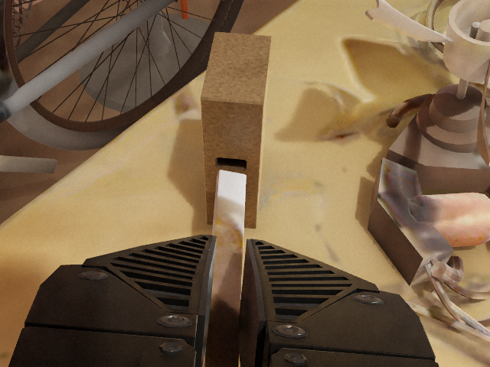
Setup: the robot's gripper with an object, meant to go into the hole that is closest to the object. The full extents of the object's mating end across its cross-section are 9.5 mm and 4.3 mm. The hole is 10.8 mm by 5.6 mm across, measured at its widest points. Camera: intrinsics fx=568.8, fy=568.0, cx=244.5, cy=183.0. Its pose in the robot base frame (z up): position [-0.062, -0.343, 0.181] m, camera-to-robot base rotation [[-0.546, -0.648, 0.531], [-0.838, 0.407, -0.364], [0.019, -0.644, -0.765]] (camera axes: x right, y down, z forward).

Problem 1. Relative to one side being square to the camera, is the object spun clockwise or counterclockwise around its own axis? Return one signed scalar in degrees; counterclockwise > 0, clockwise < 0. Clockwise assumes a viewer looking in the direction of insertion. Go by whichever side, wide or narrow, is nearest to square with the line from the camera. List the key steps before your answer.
Across its leading end, its midline runs from (217, 173) to (245, 178)
Square to the camera, that would run from (217, 175) to (245, 176)
So it's rolled about 10° clockwise
So: -10
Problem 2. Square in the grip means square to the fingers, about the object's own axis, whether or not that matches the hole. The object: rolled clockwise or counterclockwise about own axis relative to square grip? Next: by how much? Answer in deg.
clockwise, 9°
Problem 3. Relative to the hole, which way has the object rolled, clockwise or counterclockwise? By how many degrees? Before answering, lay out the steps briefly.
Across its leading end, its midline runs from (217, 173) to (245, 178)
Matched to the hole, that would run from (217, 175) to (245, 176)
So it's rolled about 13° clockwise
So: clockwise, 13°
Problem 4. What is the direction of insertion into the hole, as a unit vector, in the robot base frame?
[0.78, -0.62, 0.00]
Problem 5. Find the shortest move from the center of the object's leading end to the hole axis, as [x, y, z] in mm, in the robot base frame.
[0.6, 0.8, -2.2]
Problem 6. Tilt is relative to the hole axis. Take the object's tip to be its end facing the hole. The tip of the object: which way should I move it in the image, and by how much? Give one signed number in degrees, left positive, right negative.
-4°
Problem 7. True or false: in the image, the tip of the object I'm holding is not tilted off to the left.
False
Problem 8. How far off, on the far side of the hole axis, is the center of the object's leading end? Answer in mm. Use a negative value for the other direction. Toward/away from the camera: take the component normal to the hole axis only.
-2.3
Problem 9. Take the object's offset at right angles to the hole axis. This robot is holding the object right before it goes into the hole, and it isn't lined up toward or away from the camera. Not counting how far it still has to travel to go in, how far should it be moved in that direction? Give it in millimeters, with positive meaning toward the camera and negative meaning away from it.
-2.3 mm
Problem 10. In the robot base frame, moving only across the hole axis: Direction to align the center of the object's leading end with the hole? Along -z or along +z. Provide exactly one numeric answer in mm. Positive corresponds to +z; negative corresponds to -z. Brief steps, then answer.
Move right ≈ -0.8 mm, along [-0.62, -0.78, -0.10]
Move farther from the camera ≈ 2.3 mm, along [0.06, 0.08, -1.00]
z: -0.8 × -0.1 + 2.3 × -1.0 = -2.2 mm
So: -2.2
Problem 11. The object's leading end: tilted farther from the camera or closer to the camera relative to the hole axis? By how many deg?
closer, 2°
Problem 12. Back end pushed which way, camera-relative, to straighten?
Toward the camera.
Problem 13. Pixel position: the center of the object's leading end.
(231, 175)
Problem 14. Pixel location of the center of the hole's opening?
(231, 164)
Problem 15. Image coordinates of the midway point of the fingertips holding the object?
(227, 287)
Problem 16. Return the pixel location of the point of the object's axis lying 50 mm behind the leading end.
(223, 316)
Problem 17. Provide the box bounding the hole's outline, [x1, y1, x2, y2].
[215, 157, 246, 170]
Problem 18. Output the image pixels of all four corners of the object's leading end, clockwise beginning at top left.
(218, 169), (246, 174), (243, 182), (216, 177)
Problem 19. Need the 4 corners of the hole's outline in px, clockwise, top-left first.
(215, 157), (246, 159), (246, 170), (215, 168)
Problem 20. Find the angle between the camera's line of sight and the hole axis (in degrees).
48°
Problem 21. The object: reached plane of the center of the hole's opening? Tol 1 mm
no
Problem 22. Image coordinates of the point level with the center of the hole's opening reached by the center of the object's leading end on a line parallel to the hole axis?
(233, 160)
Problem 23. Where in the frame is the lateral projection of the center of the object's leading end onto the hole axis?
(228, 180)
